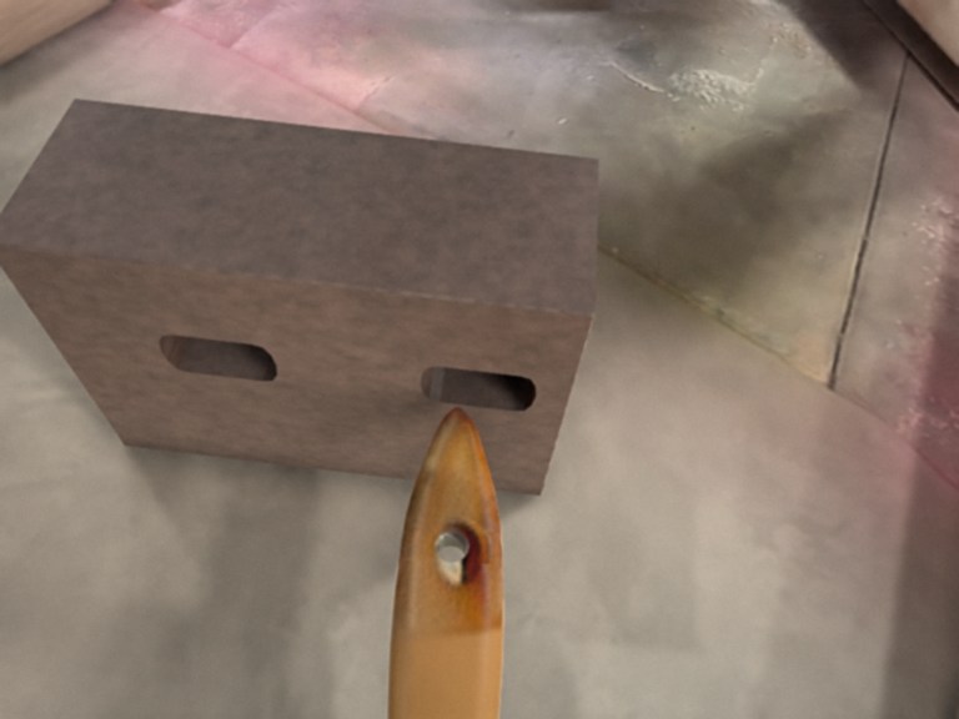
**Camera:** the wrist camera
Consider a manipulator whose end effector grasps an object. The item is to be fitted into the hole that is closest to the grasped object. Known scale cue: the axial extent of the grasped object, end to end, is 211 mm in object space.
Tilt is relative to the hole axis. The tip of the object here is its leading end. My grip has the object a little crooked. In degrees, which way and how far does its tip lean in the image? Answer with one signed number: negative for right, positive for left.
4°

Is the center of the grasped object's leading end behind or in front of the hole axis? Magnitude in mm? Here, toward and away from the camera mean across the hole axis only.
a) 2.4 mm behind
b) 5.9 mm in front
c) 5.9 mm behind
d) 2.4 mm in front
a
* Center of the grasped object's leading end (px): (458, 410)
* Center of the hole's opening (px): (478, 389)
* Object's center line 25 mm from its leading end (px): (452, 519)
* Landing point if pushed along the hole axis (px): (460, 393)
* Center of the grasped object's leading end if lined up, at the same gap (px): (475, 406)
